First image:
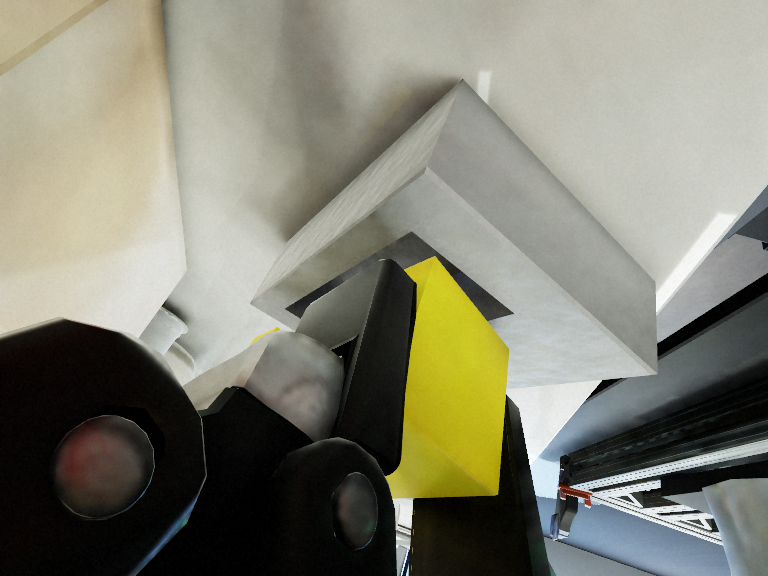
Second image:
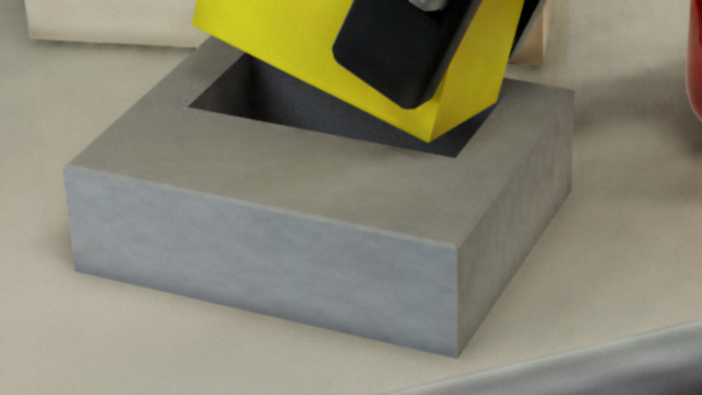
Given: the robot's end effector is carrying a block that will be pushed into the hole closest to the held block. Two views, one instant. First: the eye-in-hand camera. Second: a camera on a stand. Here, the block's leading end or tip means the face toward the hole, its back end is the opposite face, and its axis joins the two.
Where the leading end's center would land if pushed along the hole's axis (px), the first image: (379, 311)
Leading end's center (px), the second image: (343, 65)
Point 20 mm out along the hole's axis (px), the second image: (343, 16)
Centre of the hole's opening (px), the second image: (346, 100)
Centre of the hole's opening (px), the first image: (379, 310)

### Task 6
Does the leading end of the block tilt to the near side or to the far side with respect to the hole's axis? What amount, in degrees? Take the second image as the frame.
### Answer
0°

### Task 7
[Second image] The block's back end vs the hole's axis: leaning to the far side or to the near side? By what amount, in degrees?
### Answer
0°

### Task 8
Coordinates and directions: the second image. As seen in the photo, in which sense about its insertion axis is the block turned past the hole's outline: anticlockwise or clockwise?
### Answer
clockwise

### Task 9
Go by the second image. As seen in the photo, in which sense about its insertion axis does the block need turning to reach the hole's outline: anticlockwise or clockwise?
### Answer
anticlockwise
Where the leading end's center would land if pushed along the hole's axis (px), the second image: (344, 101)
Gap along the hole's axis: 8.6 mm
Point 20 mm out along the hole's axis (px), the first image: (350, 382)
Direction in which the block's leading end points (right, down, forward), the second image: [-0.21, 0.85, 0.49]

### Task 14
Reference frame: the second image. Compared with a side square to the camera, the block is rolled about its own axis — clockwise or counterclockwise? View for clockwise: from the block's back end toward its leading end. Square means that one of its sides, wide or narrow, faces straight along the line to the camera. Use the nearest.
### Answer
Clockwise
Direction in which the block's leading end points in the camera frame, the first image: [0.27, -0.66, 0.70]

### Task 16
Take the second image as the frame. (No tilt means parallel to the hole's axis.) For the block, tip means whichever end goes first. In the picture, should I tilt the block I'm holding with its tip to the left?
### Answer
No
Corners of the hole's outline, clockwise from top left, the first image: (284, 308), (411, 230), (514, 313), (360, 355)
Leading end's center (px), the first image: (367, 340)

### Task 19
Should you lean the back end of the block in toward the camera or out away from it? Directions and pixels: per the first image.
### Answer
away

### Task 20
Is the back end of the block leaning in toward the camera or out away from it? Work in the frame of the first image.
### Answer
toward
